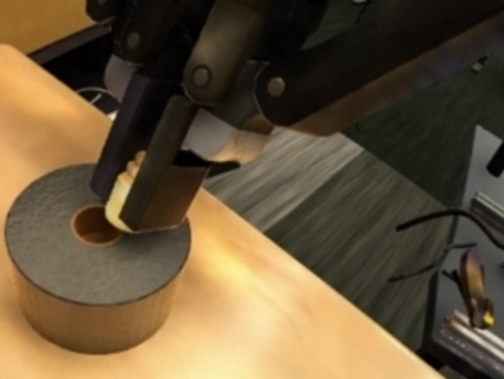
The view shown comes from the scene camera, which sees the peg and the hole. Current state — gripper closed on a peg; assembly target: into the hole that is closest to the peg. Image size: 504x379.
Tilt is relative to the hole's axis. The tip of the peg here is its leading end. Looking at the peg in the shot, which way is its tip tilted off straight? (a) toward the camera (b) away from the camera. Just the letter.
a

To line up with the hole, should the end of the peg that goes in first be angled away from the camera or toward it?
away

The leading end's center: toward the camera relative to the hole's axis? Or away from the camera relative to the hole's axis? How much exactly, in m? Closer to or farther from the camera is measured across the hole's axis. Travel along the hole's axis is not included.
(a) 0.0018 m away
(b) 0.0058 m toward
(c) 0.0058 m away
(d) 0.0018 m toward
d

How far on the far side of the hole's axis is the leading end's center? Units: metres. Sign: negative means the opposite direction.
-0.0018

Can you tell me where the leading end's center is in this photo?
(126, 220)

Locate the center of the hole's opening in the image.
(98, 224)

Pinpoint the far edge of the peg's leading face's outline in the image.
(125, 209)

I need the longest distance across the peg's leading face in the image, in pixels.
47 px

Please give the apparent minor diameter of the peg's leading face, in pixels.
22 px

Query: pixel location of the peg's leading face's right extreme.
(148, 227)

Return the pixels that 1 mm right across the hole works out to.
3.3

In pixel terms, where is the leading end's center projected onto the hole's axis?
(99, 213)

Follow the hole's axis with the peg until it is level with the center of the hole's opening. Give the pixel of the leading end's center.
(124, 231)
